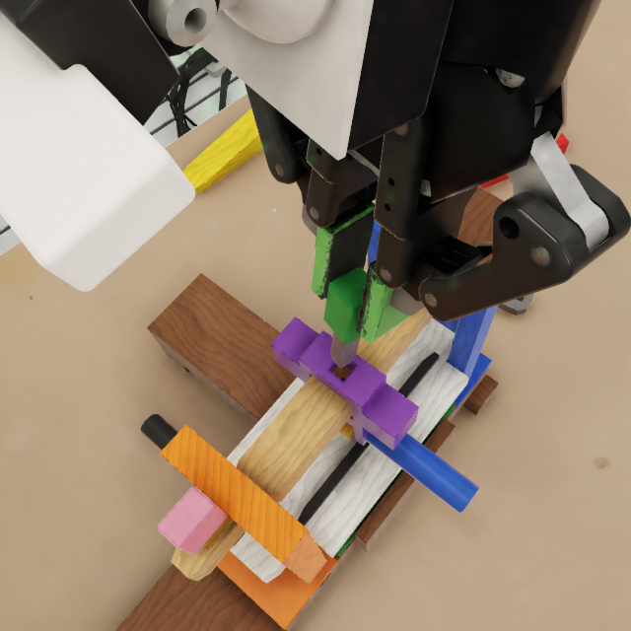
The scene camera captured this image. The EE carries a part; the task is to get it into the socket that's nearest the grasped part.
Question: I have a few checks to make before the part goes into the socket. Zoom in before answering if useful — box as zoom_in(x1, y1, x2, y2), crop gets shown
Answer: zoom_in(290, 310, 390, 410)
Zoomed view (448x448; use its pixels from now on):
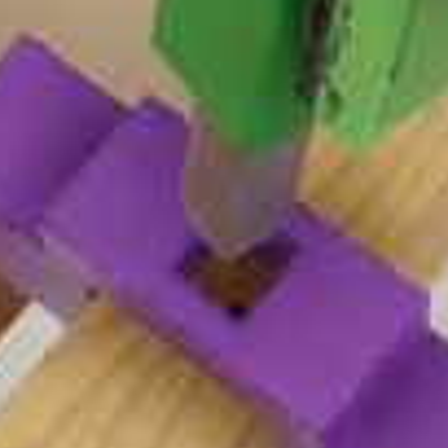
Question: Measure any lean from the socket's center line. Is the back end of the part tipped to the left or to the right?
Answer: right
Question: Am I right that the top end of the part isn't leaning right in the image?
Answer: No
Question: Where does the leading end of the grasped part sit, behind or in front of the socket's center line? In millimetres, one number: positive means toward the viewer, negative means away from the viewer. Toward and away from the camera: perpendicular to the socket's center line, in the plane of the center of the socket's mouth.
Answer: +1
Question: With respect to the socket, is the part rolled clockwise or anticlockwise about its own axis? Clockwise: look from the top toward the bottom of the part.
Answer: Clockwise
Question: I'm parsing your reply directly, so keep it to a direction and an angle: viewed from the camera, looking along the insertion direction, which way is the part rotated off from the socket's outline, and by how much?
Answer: clockwise 16°
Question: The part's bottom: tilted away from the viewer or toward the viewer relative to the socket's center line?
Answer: Toward
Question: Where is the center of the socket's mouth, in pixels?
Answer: [231, 257]
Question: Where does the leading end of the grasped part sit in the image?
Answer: [228, 233]
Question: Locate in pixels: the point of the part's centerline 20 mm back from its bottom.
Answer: [253, 116]
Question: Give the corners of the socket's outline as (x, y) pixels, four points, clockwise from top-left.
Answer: [223, 196], [297, 250], [238, 320], [164, 265]
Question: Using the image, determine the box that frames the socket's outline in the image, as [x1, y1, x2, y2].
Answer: [164, 196, 297, 320]
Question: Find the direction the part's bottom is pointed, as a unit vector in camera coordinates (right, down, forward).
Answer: [-0.08, 0.59, 0.81]
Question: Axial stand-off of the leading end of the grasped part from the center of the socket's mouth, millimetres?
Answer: 8 mm
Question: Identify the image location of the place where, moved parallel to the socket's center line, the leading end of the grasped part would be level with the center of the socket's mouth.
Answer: [232, 264]
